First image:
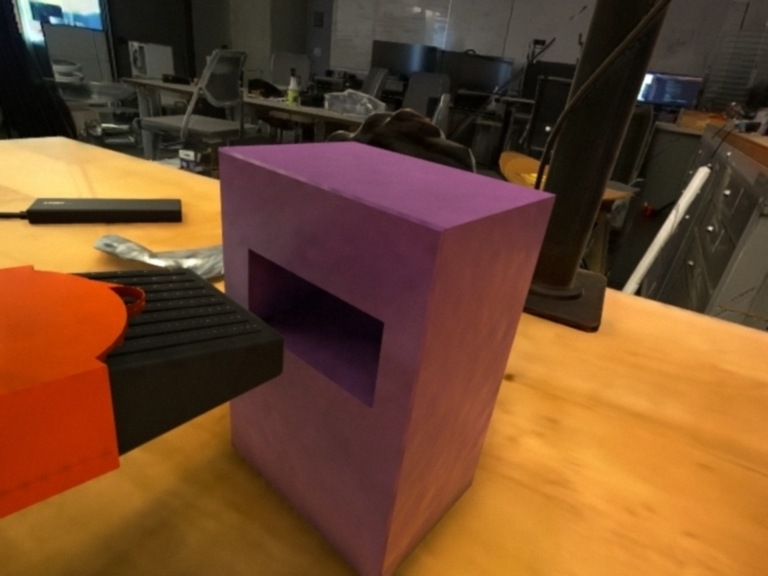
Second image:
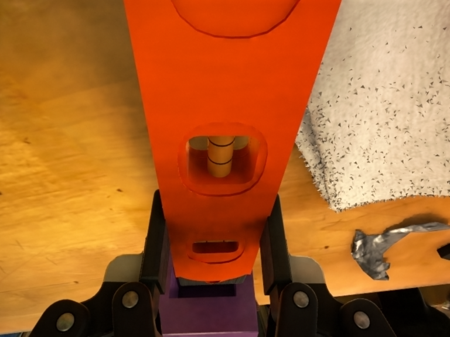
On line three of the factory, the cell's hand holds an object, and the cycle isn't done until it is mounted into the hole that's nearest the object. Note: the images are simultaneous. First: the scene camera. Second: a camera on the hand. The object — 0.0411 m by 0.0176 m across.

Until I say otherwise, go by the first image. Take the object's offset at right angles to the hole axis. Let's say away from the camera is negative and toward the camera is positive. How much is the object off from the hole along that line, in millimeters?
-3 mm
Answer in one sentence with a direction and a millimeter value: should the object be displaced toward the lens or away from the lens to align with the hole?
It should be displaced 3 mm toward the lens.
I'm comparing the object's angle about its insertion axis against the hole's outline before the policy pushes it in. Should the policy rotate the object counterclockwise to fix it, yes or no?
No.
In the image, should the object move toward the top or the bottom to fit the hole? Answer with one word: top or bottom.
bottom
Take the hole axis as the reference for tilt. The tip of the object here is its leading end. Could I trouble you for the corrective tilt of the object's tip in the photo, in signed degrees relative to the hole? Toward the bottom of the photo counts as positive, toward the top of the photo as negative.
-5°
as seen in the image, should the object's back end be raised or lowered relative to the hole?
it should be lowered.
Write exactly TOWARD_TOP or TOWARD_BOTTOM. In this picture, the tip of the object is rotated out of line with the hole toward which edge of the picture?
TOWARD_BOTTOM
